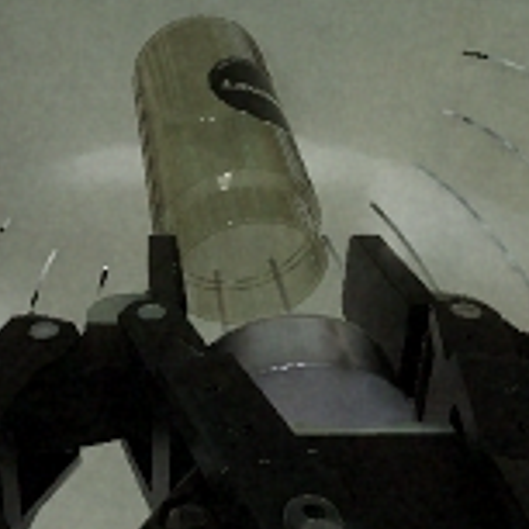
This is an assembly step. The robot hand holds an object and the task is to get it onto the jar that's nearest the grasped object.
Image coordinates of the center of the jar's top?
(249, 275)

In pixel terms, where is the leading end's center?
(285, 396)

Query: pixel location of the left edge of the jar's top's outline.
(170, 294)

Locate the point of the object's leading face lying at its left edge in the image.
(180, 421)

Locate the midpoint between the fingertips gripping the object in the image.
(258, 269)

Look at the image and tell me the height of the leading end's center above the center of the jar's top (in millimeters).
33.5

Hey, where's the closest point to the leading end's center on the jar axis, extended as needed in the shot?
(279, 398)

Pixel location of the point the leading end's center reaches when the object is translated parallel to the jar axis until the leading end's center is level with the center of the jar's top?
(253, 274)

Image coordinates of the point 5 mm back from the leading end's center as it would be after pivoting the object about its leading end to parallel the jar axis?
(291, 418)

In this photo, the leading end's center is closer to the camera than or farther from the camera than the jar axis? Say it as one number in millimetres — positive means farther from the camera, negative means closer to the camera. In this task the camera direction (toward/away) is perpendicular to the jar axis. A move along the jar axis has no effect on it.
-0.2

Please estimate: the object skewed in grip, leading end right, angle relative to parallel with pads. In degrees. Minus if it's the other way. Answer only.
-1

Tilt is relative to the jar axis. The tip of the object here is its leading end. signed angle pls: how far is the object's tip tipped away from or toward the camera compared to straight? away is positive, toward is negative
+13°

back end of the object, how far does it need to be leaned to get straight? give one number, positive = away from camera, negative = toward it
+13°
